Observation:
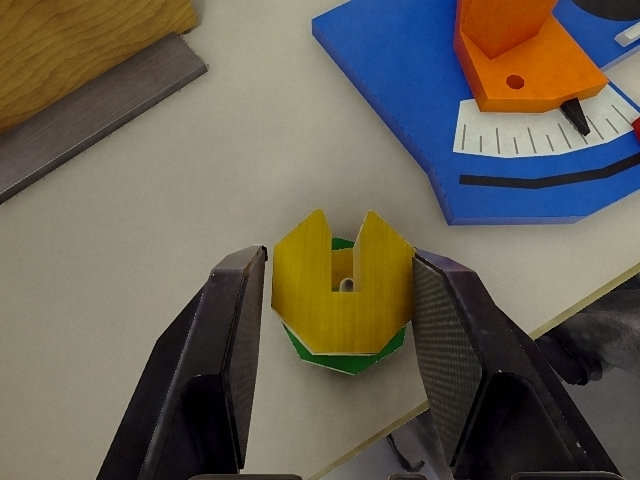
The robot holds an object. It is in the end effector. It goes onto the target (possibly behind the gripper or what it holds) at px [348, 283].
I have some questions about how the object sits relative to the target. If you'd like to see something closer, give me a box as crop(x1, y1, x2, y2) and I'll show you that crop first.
crop(220, 170, 450, 400)
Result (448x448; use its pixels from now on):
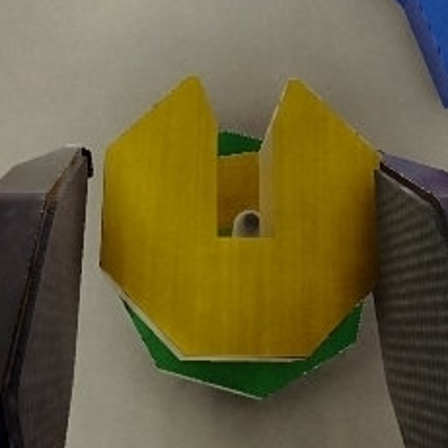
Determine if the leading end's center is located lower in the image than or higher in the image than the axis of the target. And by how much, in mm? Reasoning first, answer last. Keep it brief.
Leading end at (234, 228), target at (250, 222)
Gap along the axis ≈ 20.6 mm
Pushed straight on, it lands at (230, 256)
Its miss has a component of 34.3 px down in the image
Scale that way ≈ 5.87 px/mm
Offset = 34.3 / 5.87 = 5.8 mm
=> Lower, 5.8 mm
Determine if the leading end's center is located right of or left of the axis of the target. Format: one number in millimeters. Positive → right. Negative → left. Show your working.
Leading end at (234, 228), target at (250, 222)
Gap along the axis ≈ 20.6 mm
Pushed straight on, it lands at (230, 256)
Its miss has a component of 21.1 px left
Scale that way ≈ 5.95 px/mm
Offset = 21.1 / 5.95 = 3.5 mm
=> -3.5
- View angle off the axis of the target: 14°
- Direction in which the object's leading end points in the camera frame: [-0.06, 0.31, 0.95]
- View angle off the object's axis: 13°
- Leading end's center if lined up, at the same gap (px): (258, 189)
